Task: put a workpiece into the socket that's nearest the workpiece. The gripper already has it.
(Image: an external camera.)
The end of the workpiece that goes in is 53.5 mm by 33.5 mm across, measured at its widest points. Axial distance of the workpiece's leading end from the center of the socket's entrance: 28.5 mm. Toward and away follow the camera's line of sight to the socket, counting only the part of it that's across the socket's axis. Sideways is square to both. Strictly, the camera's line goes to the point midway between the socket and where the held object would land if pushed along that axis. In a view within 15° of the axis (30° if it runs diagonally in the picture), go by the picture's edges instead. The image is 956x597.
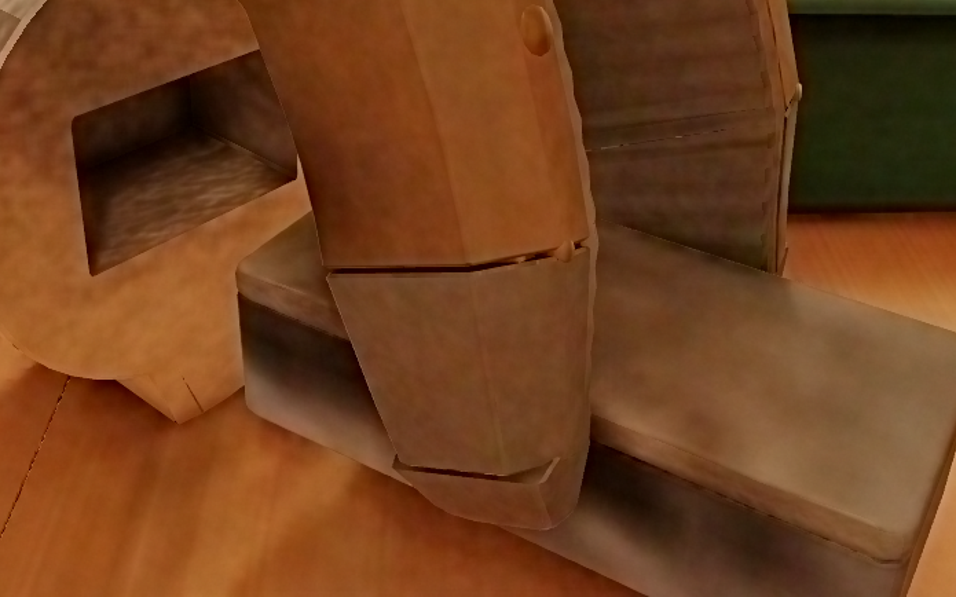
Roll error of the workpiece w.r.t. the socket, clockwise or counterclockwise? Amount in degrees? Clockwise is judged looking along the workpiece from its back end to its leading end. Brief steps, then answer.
Across its leading end, its midline runs from (315, 202) to (321, 337)
Matched to the socket, that would run from (316, 201) to (320, 338)
So it's rolled about 1° counterclockwise
Answer: counterclockwise, 1°
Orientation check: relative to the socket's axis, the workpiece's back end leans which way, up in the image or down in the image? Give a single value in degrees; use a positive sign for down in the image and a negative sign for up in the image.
-6
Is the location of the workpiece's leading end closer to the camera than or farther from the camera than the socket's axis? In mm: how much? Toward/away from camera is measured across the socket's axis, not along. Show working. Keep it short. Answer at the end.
Leading end at (318, 272), socket at (196, 151)
Gap along the axis ≈ 28.5 mm
Pushed straight in, it lands at (226, 221)
Its miss has a component of 60.8 px farther from the camera
Scale that way ≈ 3.31 px/mm
Offset = 60.8 / 3.31 = 18.4 mm
Answer: farther, 18.4 mm
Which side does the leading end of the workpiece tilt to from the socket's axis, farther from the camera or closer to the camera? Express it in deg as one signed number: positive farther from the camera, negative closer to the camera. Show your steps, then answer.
If it were straight, the workpiece would be seen about 53° from end-on
It's seen about 59° from end-on
Its back end leans 59 - 53 = 6° farther from the camera, so its leading end points closer to the camera
Answer: -6
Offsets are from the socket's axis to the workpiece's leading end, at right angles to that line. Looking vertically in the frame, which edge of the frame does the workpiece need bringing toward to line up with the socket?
The top edge
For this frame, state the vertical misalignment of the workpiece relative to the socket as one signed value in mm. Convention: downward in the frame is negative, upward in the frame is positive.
-9.8 mm
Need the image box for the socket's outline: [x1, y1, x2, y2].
[69, 36, 297, 278]
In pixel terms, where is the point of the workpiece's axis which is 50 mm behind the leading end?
(533, 355)
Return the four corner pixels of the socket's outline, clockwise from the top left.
(69, 118), (293, 36), (297, 178), (90, 278)
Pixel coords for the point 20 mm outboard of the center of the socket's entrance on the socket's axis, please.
(261, 185)
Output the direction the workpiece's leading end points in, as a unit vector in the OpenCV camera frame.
[-0.86, -0.27, 0.43]
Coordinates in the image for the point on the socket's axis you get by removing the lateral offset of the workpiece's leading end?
(291, 201)
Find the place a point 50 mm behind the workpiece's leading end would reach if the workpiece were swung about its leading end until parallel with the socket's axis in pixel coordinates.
(510, 378)
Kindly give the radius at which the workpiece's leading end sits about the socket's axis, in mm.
20.8 mm
